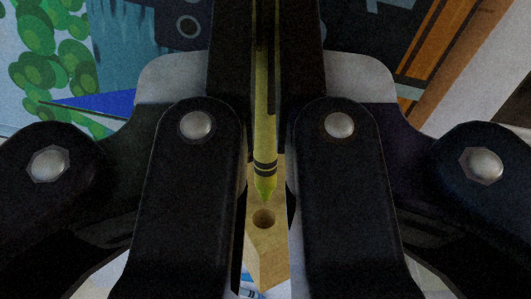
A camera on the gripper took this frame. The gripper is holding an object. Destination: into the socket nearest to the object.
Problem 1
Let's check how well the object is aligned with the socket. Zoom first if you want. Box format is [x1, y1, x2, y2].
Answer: [220, 130, 330, 240]
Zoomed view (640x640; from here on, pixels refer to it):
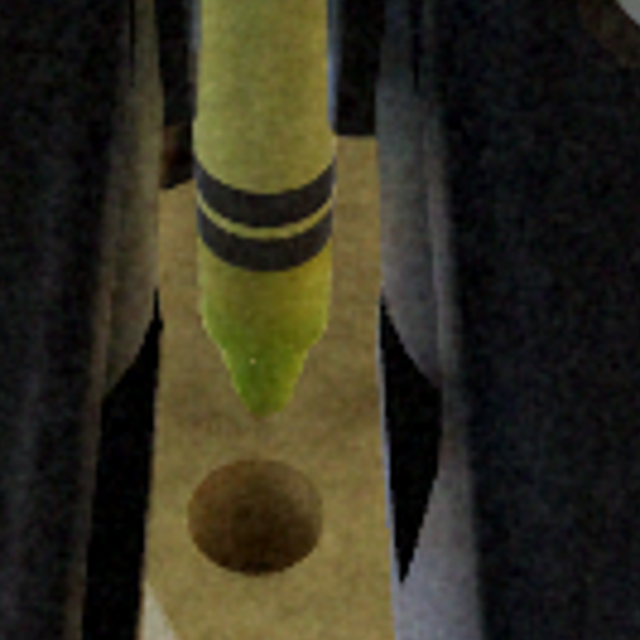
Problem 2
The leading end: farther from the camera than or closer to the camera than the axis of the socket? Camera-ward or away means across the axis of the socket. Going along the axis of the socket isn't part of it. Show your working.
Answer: Leading end at (264, 403), socket at (256, 515)
Gap along the axis ≈ 2.3 mm
Pushed straight in, it lands at (264, 425)
Its miss has a component of 90.3 px farther from the camera
Scale that way ≈ 12.82 px/mm
Offset = 90.3 / 12.82 = 7.0 mm
=> Farther
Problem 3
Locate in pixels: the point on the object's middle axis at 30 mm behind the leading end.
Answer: (265, 64)
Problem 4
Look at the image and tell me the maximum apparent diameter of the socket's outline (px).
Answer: 139 px
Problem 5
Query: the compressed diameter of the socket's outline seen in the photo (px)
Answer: 116 px
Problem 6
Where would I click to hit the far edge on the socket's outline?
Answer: (256, 458)
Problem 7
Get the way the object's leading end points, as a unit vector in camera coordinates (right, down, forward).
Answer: [0.00, 0.71, 0.70]
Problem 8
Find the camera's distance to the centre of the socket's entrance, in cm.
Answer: 13.2 cm
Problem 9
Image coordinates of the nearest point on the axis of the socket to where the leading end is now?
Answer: (256, 493)
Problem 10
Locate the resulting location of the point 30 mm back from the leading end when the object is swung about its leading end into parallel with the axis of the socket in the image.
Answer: (266, 60)
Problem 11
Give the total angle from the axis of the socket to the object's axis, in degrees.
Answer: 1°
